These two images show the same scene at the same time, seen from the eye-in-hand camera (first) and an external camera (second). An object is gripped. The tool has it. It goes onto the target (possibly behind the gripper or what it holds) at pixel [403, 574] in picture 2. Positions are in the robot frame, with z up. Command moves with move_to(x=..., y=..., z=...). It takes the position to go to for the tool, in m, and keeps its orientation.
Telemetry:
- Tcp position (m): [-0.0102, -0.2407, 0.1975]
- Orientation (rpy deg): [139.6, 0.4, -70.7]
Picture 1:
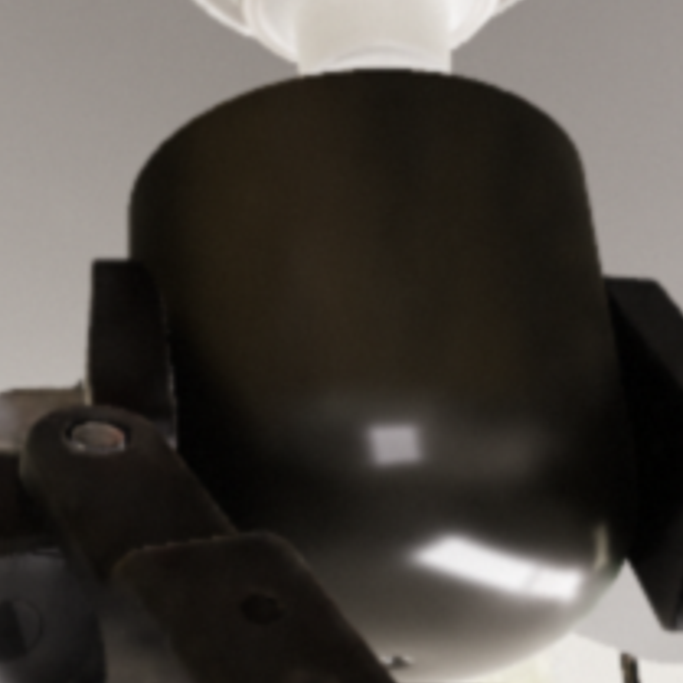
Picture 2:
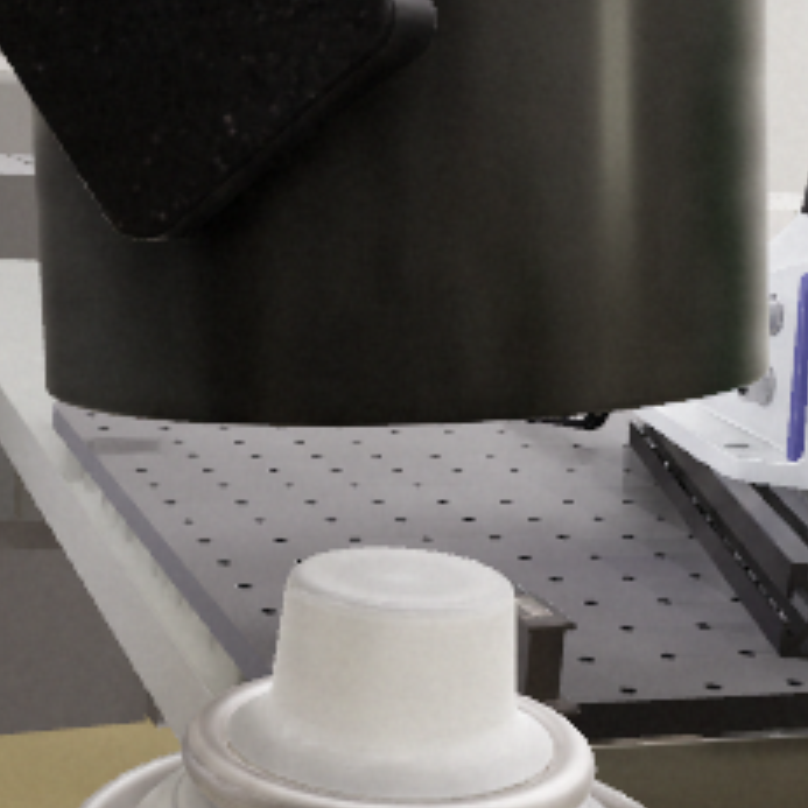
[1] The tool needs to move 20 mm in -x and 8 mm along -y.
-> move_to(x=-0.0302, y=-0.2487, z=0.1975)
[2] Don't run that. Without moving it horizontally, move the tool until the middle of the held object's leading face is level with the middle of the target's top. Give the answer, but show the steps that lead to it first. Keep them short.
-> Now at [-0.0102, -0.2407, 0.1975]
Move by [0.0000, 0.0000, -0.0163]
x: -0.0102 + 0.0000 = -0.0102
y: -0.2407 + 0.0000 = -0.2407
z: 0.1975 - 0.0163 = 0.1812
=> move_to(x=-0.0102, y=-0.2407, z=0.1812)
